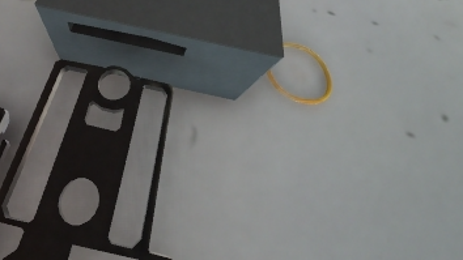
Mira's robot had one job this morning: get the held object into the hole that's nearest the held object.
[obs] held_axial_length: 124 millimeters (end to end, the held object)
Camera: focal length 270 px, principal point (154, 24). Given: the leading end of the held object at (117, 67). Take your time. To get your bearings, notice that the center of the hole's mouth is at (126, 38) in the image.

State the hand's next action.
It's lined up and straight, so slide it straight in.
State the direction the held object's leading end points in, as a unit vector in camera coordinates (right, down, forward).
[0.19, -0.81, 0.55]
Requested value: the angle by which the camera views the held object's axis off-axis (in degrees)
67.1 deg
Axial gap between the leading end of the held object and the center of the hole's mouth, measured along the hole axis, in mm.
11.6 mm
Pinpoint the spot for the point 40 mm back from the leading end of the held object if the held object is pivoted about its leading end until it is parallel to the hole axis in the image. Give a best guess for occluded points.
(74, 214)
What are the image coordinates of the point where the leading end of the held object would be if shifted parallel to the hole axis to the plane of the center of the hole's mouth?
(125, 38)
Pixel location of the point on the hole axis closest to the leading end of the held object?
(118, 68)
